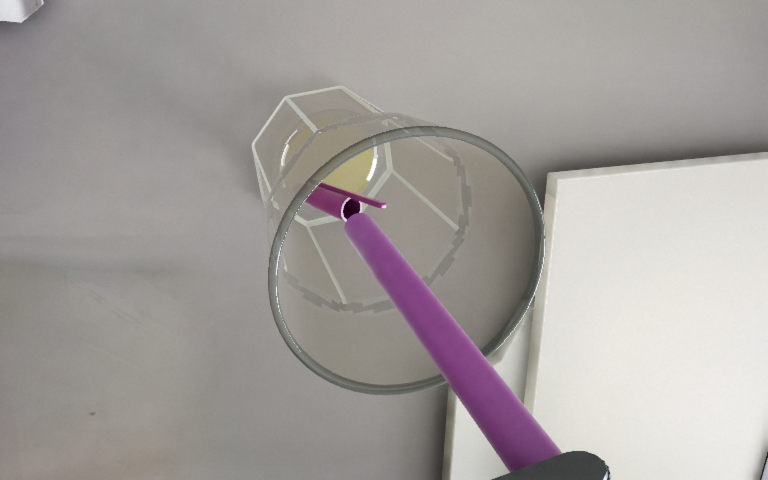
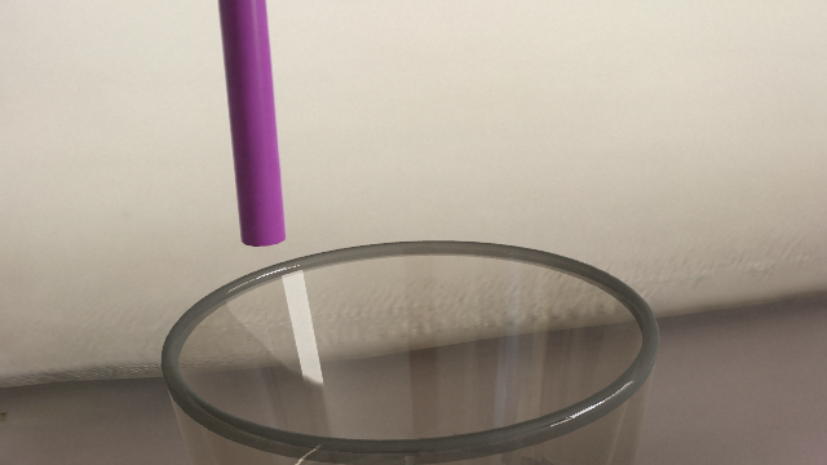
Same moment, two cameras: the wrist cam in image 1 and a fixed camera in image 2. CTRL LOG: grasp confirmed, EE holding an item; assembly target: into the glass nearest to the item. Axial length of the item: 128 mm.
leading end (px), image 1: (359, 227)
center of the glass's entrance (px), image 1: (414, 271)
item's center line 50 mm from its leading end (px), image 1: (425, 314)
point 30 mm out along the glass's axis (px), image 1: (452, 318)
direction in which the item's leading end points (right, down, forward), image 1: [-0.31, -0.38, 0.87]
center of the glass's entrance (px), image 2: (409, 321)
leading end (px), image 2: (264, 238)
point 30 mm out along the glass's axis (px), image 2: (399, 160)
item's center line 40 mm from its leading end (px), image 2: (244, 25)
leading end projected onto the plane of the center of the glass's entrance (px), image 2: (270, 299)
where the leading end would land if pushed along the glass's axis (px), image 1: (347, 211)
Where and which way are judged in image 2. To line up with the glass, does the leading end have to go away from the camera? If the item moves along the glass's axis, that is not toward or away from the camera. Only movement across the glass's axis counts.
no
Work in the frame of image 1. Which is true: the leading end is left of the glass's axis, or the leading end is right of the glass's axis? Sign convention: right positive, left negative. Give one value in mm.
-20.5
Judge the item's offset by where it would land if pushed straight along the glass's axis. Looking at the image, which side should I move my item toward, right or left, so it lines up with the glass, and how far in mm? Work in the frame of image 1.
Right, 20.5 mm
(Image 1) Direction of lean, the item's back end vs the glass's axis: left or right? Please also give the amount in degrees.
0 degrees
